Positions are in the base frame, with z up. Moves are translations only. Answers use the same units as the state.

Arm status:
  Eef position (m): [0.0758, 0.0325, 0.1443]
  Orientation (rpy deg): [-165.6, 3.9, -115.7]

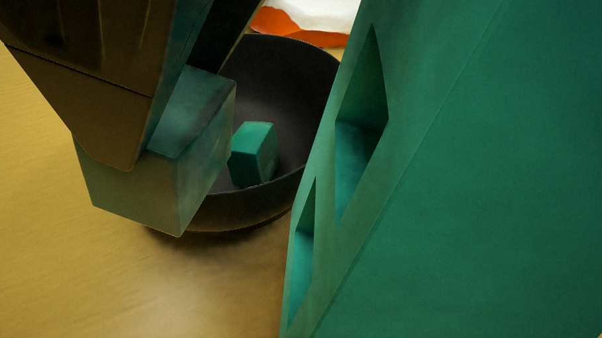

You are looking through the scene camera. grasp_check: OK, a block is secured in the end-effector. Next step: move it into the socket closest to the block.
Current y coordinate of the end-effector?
0.0325
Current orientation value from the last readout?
[-165.6, 3.9, -115.7]
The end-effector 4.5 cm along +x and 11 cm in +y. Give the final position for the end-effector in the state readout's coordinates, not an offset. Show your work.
Now at [0.0758, 0.0325, 0.1443]
Move by [0.0450, 0.1100, 0.0000]
x: 0.0758 + 0.0450 = 0.1208
y: 0.0325 + 0.1100 = 0.1425
z: 0.1443 + 0.0000 = 0.1443
Final answer: [0.1208, 0.1425, 0.1443]
